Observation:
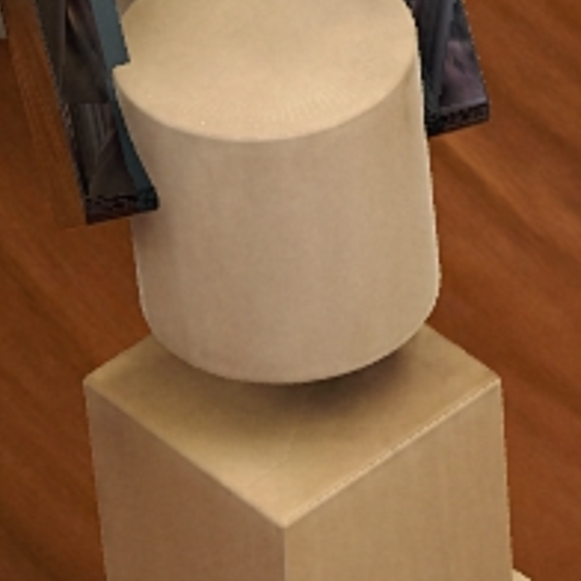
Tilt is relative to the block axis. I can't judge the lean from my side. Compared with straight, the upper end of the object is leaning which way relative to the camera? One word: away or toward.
away

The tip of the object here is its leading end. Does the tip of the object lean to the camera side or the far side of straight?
It leans to the camera side, by 3°.

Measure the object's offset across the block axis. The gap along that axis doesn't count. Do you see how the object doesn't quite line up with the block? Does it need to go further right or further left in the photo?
It needs to go further left.

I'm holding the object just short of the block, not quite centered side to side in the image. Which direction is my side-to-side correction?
Leftward.

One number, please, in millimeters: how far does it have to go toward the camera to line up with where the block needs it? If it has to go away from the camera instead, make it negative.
+3.1 mm

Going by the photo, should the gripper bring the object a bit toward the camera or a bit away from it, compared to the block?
A bit toward the camera, 3.1 mm.

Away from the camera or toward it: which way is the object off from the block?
away
